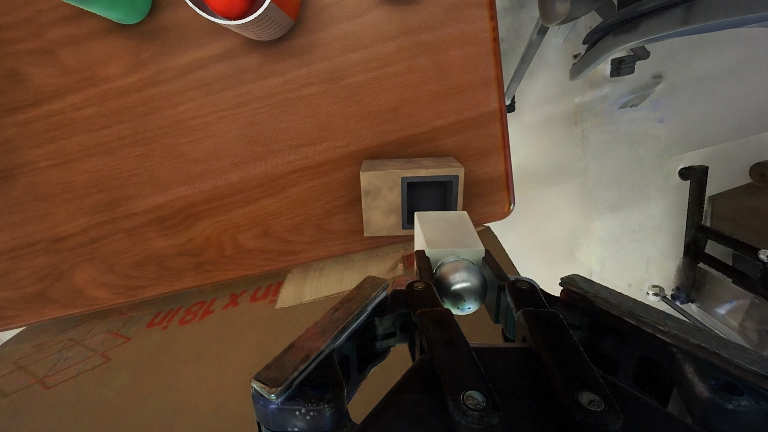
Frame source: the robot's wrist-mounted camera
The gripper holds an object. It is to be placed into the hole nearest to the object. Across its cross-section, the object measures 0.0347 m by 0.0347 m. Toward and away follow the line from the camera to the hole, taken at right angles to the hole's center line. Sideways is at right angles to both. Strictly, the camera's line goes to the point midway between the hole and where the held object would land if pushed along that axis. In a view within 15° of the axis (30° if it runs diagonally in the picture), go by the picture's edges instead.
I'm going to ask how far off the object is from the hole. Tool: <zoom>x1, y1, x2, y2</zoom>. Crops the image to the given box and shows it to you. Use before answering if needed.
<zoom>320, 140, 520, 340</zoom>
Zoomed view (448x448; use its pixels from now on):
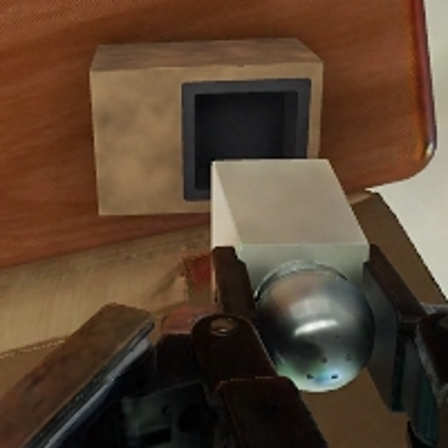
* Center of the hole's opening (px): (245, 141)
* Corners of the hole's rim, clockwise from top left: (194, 94), (298, 90), (293, 186), (195, 189)
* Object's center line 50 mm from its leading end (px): (297, 289)
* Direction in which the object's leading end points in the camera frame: [0.04, -0.30, 0.95]
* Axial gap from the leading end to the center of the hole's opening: 34.7 mm
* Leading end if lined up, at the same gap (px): (261, 178)
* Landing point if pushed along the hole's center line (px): (251, 171)
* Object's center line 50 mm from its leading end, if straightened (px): (304, 300)
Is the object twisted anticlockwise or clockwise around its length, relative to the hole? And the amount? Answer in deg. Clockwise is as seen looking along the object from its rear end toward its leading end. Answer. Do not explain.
Clockwise, 0.4°
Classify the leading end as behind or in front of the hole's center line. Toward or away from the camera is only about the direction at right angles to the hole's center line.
Behind
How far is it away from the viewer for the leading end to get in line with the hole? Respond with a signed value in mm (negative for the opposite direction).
-11.6
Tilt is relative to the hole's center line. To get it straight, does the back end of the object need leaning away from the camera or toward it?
Away from the camera
